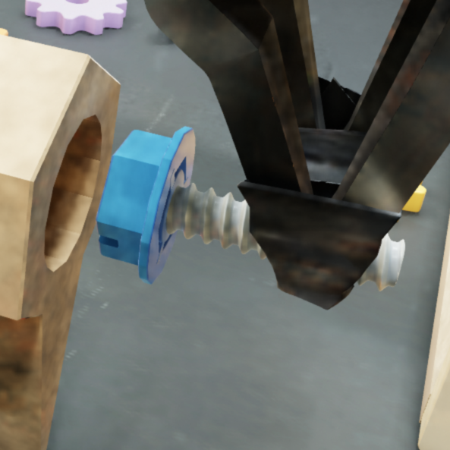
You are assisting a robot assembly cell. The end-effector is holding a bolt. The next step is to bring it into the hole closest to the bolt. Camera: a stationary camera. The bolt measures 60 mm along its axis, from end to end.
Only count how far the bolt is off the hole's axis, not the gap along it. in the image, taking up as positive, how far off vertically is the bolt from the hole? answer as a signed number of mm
+2.6 mm
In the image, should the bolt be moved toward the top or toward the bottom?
Bottom
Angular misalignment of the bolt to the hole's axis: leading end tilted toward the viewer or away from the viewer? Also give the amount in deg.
away, 1°
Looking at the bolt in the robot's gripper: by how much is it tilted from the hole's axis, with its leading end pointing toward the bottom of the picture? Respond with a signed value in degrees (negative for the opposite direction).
0
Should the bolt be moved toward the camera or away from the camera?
away from the camera
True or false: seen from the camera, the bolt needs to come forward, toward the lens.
False
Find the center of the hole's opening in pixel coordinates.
x=74, y=193
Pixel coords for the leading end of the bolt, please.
x=115, y=191
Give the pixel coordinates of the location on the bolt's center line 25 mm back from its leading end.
x=228, y=220
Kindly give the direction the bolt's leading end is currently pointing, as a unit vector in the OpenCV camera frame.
[-0.94, -0.24, 0.26]
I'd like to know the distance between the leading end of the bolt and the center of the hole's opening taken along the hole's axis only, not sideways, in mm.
9.1 mm
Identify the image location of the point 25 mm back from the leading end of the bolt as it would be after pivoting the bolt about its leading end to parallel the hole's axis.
x=228, y=221
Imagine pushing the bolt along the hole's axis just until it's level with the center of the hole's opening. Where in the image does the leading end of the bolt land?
x=75, y=181
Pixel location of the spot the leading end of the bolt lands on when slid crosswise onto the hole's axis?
x=113, y=203
